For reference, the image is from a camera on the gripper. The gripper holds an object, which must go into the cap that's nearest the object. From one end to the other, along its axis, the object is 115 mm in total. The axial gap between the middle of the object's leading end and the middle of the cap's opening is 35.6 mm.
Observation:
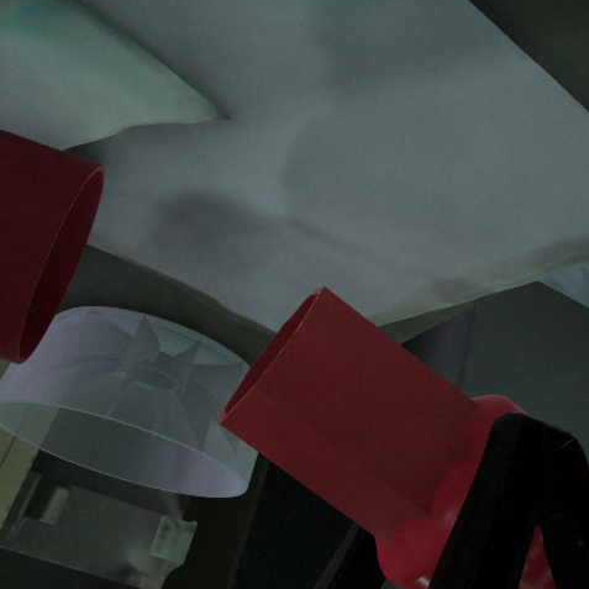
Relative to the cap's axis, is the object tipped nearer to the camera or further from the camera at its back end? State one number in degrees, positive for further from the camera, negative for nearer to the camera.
-2.6
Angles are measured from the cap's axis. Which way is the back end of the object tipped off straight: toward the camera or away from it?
The back end is tipped toward the camera.
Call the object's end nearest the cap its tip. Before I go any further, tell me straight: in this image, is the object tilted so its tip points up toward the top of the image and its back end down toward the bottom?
Yes
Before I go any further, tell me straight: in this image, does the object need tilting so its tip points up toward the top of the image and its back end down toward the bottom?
No
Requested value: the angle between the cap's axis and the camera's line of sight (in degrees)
81.8°
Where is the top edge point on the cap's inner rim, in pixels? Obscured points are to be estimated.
[101, 171]
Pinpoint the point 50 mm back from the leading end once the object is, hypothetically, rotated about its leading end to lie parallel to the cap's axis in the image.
[534, 436]
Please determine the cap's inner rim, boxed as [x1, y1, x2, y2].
[20, 170, 102, 358]
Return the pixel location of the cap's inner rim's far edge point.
[76, 268]
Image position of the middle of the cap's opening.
[63, 262]
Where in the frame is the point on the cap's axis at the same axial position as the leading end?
[273, 331]
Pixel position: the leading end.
[270, 351]
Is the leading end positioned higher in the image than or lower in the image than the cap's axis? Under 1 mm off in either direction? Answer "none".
Lower
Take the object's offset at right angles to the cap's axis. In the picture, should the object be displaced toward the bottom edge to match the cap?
No
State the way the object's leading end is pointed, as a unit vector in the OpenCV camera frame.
[-0.78, -0.62, -0.12]
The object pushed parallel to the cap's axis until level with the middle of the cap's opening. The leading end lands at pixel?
[50, 281]
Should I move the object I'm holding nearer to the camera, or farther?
I should move it farther.
